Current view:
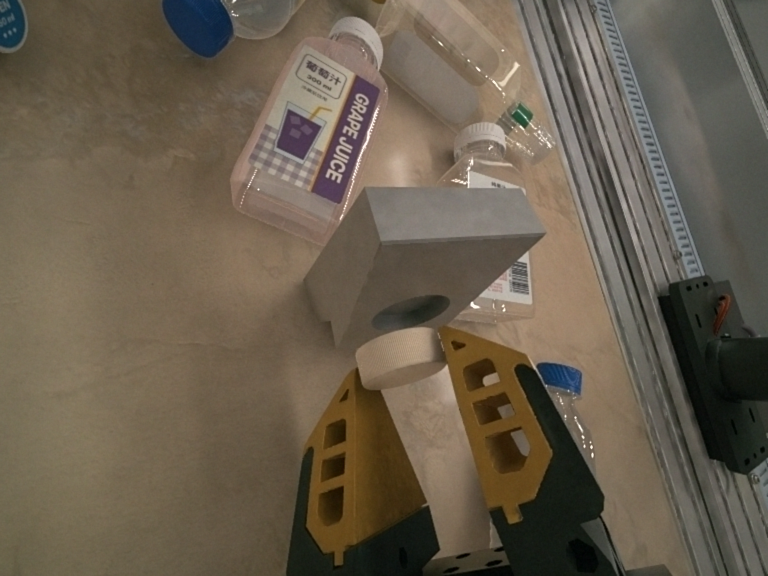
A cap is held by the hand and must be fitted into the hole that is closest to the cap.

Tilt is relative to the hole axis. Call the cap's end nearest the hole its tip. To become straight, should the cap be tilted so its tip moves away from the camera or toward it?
It should be tilted so its tip moves toward the camera.

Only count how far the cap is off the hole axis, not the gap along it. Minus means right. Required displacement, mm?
-9.6 mm

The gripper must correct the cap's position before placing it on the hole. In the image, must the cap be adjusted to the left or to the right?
To the right

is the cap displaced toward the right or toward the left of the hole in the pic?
toward the left
